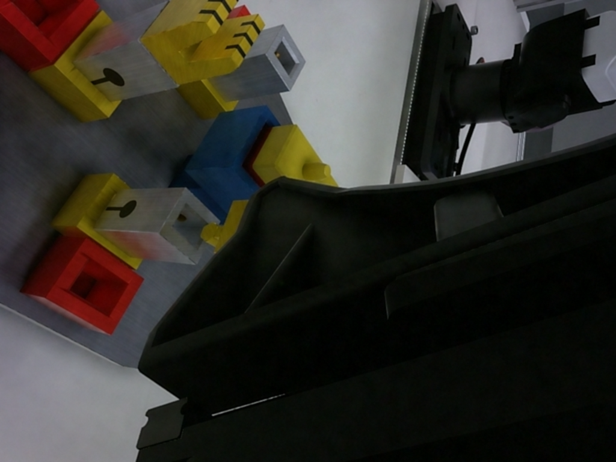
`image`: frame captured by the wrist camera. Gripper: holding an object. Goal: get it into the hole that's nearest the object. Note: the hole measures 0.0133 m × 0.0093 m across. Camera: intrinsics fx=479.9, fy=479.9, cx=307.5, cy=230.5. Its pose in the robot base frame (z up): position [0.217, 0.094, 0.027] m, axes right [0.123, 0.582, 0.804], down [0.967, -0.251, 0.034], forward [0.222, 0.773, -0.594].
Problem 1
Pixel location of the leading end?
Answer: (213, 237)
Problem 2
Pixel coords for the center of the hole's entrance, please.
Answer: (191, 226)
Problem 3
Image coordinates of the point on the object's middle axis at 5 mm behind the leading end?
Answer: (221, 237)
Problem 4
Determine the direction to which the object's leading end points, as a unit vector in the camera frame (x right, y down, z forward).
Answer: [-0.73, -0.01, 0.68]
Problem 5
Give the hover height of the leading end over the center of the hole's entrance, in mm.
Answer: 3.3 mm
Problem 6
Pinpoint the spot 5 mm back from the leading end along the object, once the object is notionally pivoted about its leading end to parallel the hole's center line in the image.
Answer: (222, 238)
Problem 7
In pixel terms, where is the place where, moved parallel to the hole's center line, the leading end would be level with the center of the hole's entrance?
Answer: (207, 237)
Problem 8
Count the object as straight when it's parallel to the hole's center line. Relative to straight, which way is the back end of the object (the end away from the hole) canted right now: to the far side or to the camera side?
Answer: Camera side
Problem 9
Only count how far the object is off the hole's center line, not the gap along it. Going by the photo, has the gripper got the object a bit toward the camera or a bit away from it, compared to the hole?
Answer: A bit away from the camera, 8.3 mm.
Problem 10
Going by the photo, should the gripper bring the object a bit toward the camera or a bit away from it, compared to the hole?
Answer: A bit toward the camera, 8.3 mm.
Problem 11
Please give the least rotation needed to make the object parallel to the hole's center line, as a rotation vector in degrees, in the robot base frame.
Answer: [-6, 3, 0]
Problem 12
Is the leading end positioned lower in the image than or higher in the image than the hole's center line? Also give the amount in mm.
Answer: lower, 3.7 mm
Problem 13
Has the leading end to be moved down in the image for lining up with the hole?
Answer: no
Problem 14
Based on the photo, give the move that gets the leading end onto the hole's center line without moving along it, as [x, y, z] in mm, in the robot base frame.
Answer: [-6.0, -6.8, 0.0]
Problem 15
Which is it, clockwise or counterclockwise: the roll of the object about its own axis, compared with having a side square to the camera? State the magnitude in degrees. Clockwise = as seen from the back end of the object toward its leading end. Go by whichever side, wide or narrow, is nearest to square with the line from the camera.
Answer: clockwise, 22°
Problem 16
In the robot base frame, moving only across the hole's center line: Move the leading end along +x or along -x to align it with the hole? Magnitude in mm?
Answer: -x, 6.0 mm
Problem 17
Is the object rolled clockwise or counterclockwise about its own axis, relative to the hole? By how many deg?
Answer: counterclockwise, 11°
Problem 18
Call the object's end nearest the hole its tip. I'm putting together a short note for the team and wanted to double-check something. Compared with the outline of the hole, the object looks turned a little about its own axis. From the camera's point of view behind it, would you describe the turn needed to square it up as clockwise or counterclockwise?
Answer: Clockwise
